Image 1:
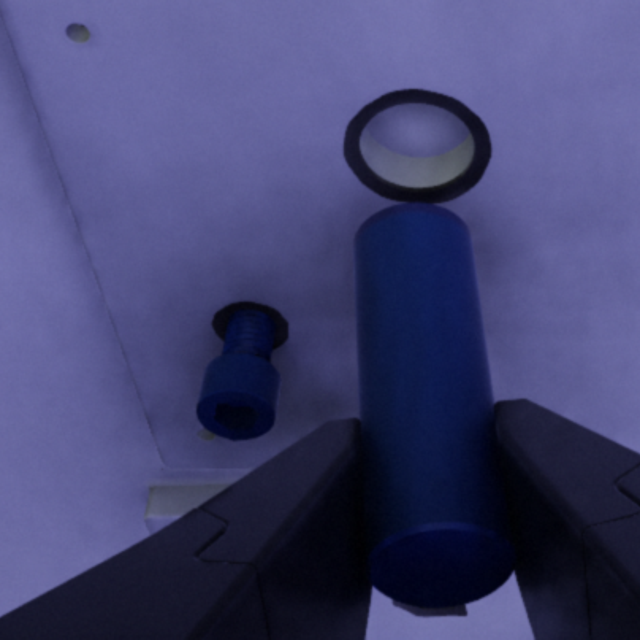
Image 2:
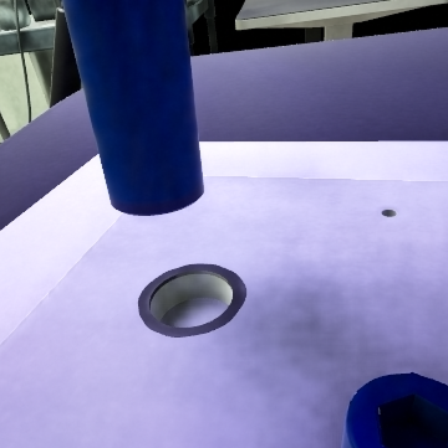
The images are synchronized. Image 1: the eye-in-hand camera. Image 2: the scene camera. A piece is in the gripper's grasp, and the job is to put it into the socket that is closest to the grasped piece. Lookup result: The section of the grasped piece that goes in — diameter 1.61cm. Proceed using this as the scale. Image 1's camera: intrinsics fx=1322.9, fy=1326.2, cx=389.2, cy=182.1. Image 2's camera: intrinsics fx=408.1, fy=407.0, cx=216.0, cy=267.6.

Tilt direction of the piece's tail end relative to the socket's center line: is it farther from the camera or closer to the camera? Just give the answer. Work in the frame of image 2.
farther
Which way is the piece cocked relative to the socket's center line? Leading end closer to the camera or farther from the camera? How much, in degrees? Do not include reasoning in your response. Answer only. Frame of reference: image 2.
5 degrees closer
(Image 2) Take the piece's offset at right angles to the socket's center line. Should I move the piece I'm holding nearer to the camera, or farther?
I should move it nearer.
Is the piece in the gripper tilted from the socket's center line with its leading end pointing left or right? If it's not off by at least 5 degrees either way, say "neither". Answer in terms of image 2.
neither
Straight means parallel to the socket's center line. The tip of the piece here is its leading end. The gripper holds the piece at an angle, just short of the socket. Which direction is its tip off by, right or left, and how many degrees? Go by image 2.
Left, 3 degrees
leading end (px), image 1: [412, 244]
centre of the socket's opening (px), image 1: [416, 148]
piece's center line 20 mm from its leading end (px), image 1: [421, 357]
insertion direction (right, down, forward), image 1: [0.05, -0.66, 0.75]
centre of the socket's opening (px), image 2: [190, 296]
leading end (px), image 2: [158, 196]
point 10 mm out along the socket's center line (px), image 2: [181, 257]
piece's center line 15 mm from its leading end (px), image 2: [142, 105]
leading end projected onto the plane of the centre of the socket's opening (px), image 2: [181, 294]
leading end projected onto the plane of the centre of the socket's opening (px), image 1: [418, 137]
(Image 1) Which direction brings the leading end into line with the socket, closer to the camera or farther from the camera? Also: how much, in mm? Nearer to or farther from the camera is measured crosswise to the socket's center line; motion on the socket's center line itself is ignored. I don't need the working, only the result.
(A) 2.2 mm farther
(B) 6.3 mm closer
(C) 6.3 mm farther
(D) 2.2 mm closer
A
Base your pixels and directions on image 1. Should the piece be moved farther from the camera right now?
Yes
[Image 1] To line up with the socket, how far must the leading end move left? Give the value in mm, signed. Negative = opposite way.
+0.2
